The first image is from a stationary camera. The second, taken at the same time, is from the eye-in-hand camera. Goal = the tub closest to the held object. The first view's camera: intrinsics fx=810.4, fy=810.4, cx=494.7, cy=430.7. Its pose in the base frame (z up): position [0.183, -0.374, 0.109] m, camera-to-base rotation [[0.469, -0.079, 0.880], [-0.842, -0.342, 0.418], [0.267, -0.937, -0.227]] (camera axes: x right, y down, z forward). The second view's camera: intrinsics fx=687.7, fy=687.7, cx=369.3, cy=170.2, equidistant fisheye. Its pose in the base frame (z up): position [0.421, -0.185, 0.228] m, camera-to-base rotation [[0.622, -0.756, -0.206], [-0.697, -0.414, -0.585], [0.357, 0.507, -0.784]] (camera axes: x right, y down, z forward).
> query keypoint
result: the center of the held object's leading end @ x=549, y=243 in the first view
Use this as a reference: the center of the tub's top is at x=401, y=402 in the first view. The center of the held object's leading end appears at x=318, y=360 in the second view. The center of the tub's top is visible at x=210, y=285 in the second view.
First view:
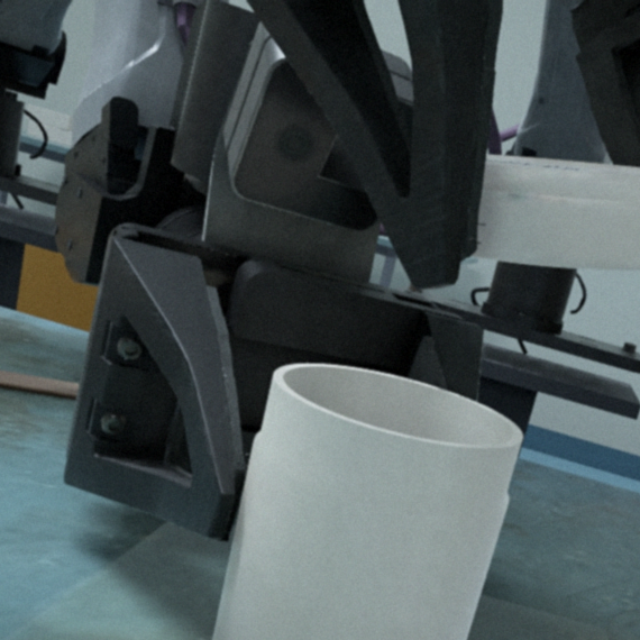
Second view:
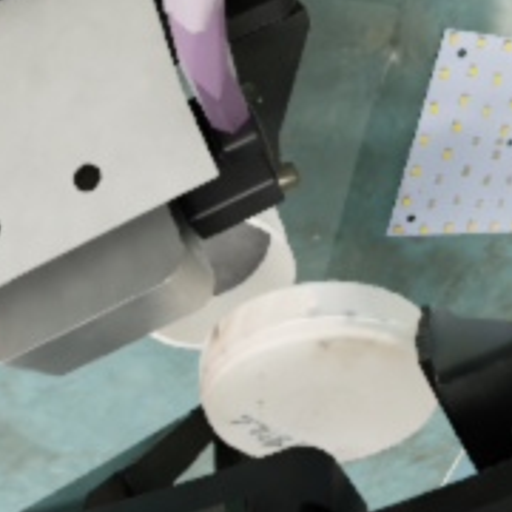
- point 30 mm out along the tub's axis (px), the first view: x=437, y=261
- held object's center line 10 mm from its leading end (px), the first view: x=554, y=193
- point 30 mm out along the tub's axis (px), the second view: x=231, y=356
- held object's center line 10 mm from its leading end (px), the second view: x=322, y=391
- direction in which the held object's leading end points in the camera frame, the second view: [-0.15, -0.60, 0.79]
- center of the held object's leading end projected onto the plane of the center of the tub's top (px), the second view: x=279, y=269
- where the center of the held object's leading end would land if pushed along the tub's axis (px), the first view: x=498, y=422
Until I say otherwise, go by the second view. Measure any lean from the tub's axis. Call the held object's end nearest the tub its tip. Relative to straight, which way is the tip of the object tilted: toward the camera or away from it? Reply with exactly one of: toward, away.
toward
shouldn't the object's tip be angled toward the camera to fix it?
no
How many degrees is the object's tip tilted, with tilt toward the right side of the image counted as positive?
13°
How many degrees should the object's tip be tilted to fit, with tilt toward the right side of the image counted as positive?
-13°
